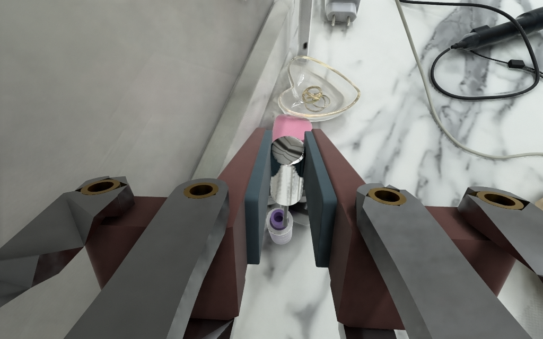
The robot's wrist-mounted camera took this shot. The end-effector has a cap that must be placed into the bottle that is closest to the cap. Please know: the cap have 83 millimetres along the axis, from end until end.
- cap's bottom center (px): [285, 224]
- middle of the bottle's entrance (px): [278, 217]
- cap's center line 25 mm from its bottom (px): [285, 209]
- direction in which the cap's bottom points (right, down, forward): [0.04, 0.54, 0.84]

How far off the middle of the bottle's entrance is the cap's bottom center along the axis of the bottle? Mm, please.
Can't tell exactly from nearly end-on: probably 0 to 6 mm. A side view would settle it.
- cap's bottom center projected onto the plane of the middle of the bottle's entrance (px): [285, 224]
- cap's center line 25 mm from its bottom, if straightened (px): [284, 214]

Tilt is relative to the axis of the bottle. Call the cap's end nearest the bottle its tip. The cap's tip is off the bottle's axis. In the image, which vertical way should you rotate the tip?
Up

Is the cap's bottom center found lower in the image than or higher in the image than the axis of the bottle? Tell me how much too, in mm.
5.4 mm lower

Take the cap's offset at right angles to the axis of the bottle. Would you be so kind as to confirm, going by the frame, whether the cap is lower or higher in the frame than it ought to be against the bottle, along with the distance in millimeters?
Lower, 5.4 mm

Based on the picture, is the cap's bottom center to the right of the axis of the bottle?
yes

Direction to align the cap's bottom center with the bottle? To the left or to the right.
left

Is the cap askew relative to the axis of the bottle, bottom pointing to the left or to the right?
left
